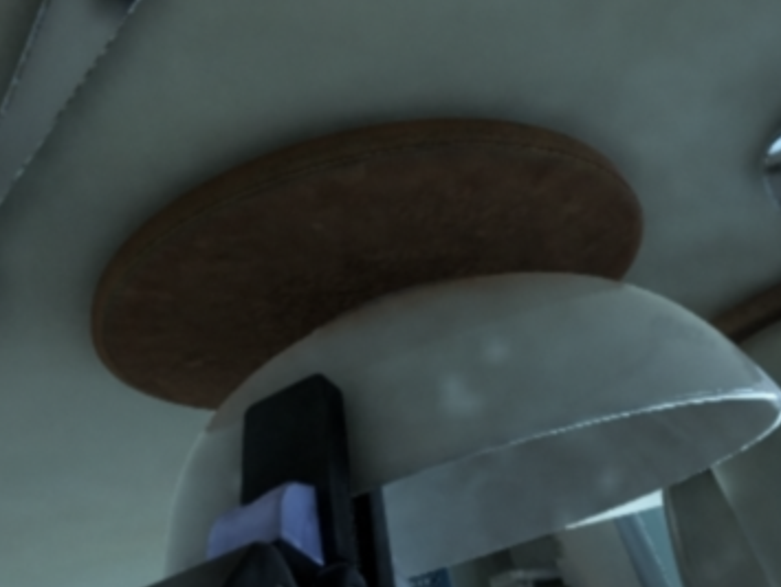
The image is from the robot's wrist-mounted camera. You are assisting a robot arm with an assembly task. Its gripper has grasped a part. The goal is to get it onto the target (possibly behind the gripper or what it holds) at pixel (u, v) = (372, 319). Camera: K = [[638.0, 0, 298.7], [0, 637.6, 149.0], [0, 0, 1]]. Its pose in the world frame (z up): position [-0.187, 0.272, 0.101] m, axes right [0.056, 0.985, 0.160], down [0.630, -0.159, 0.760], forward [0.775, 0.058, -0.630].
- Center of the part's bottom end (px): [408, 345]
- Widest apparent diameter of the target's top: 564 px
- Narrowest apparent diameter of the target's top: 242 px
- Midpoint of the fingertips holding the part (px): [311, 410]
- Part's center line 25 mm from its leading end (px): [434, 417]
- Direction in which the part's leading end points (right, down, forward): [-0.22, -0.74, 0.64]
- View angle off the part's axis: 69 deg
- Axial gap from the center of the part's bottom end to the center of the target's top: 9 mm
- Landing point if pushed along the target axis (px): [402, 322]
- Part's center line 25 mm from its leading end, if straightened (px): [429, 419]
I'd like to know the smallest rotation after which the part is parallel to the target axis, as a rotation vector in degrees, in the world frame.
[4, 1, 0]
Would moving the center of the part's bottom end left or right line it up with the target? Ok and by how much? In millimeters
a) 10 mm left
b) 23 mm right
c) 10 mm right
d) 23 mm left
a
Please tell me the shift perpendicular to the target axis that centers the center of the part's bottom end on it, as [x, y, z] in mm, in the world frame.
[-7.1, -11.2, 0.0]
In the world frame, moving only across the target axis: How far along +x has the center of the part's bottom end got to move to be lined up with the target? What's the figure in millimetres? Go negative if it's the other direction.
-7
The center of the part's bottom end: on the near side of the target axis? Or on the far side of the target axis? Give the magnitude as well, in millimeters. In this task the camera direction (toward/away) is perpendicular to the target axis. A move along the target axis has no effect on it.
9 mm to the far side
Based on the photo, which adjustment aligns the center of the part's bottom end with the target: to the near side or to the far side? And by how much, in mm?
9 mm to the near side
